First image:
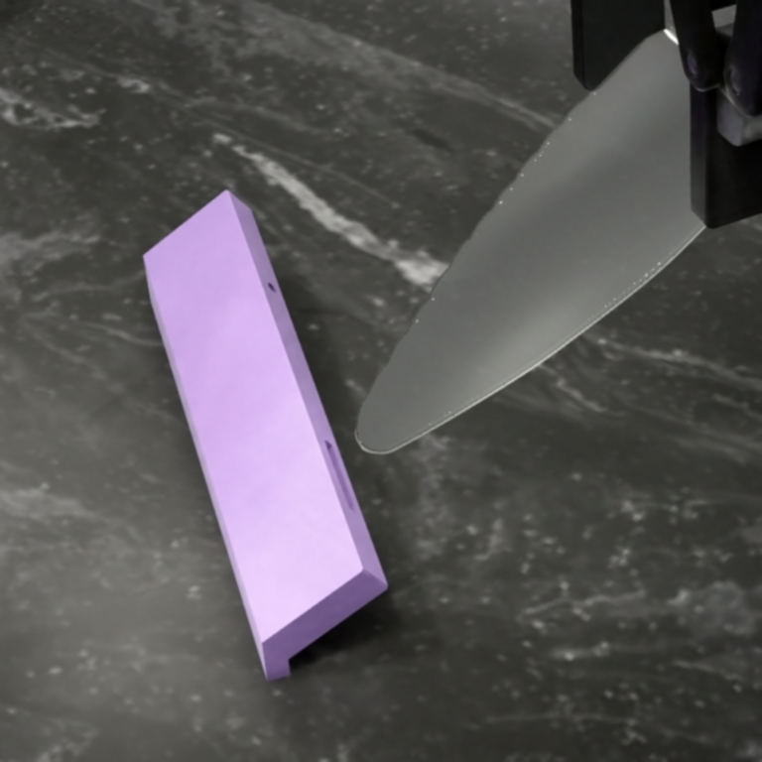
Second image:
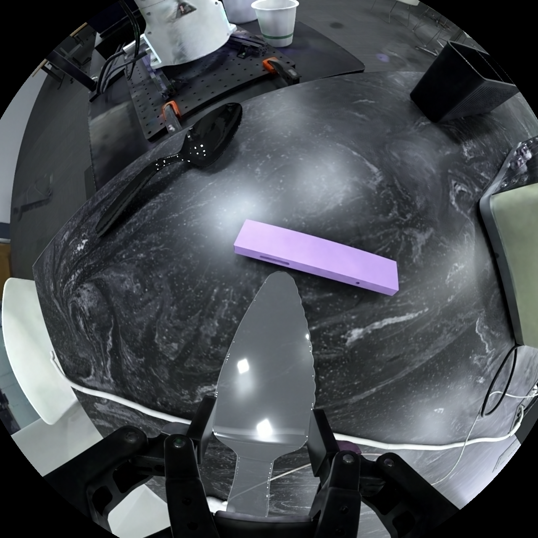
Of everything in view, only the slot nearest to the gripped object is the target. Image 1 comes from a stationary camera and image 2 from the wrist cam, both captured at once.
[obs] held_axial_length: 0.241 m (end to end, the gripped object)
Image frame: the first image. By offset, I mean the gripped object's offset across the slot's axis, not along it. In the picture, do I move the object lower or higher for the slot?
Move it lower in the picture.
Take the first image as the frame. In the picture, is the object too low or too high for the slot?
It's too high in the picture.
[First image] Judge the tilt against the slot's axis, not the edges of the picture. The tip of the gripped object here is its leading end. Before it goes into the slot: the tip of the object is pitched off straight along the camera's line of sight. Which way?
Toward the lens
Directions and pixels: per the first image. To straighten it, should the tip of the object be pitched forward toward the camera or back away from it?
The tip should be pitched back away from the camera.
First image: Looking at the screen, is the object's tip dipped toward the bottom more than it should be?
Yes
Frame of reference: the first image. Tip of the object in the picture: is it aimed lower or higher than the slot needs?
lower
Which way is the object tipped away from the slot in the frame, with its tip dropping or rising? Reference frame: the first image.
dropping
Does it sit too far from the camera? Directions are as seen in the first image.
Yes.
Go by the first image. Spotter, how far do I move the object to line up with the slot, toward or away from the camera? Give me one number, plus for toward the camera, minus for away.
+7.5 mm
